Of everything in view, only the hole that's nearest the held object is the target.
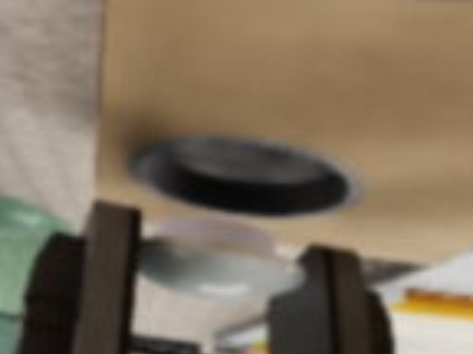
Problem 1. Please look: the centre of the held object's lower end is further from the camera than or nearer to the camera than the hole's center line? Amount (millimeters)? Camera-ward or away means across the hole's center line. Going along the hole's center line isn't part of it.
0.9 mm nearer
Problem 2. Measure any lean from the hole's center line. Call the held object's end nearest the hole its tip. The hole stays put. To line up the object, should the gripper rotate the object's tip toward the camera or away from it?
Rotate the tip 2° away from the camera.
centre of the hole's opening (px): (245, 183)
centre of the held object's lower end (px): (216, 232)
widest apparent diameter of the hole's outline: 210 px
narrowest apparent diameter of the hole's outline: 70 px
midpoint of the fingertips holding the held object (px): (210, 289)
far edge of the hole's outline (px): (240, 214)
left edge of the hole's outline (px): (141, 171)
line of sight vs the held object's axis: 77°
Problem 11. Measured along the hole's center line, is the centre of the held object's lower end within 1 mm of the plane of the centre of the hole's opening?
no
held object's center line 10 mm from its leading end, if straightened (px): (208, 294)
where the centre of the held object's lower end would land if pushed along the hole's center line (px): (222, 179)
